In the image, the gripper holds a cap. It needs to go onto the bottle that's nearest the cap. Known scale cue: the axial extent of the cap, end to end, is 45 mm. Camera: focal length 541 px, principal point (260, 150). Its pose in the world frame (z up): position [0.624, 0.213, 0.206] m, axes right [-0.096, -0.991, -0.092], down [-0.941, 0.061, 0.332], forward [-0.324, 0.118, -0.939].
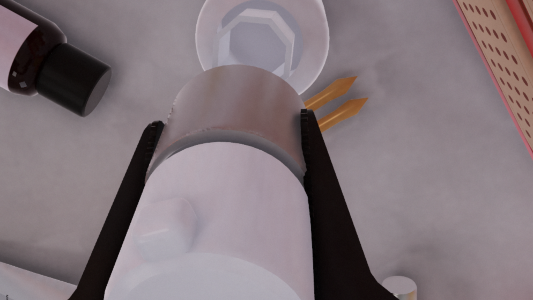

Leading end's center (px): (240, 125)
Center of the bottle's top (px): (251, 57)
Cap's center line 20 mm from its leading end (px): (229, 193)
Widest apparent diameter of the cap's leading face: 139 px
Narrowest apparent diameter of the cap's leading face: 119 px
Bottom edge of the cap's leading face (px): (242, 182)
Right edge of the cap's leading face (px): (309, 126)
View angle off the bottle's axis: 11°
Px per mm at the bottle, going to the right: 4.2
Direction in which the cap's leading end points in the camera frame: [0.05, -0.54, 0.84]
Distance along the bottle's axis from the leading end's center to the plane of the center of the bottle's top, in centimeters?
Can't tell exactly when looking along the axis: roughly 2.40 to 3.80 cm. A look from the side would help.
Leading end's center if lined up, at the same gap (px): (229, 92)
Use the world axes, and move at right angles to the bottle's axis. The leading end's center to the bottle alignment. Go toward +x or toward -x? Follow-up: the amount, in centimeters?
+x, 0.63 cm
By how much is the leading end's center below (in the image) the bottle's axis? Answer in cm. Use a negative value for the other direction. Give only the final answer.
0.62
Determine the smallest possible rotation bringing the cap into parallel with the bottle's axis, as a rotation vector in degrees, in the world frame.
[-1, 14, 0]
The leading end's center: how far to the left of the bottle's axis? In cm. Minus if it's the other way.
-0.17
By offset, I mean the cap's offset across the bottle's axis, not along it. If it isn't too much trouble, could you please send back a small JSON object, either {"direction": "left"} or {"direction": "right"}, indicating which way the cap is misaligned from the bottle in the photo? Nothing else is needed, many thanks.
{"direction": "right"}
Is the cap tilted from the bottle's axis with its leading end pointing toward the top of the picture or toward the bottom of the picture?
Up
